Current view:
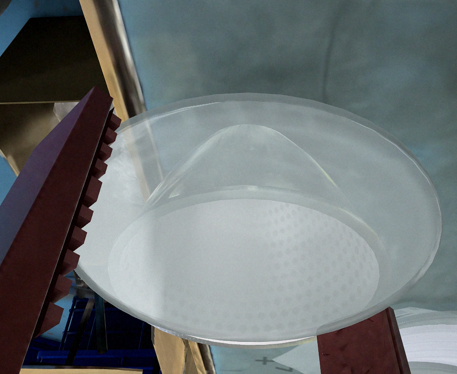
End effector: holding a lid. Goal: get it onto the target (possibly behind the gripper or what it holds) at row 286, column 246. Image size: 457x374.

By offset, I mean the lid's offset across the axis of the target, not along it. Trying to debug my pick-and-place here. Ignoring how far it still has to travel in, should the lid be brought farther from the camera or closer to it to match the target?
Farther
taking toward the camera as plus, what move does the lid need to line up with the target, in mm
-24.8 mm
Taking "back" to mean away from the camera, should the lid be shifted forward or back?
back
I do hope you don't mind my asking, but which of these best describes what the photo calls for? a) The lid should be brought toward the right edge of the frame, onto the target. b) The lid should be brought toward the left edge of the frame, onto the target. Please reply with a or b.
a
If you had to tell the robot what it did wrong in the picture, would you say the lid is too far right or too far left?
I'd say it's too far left.
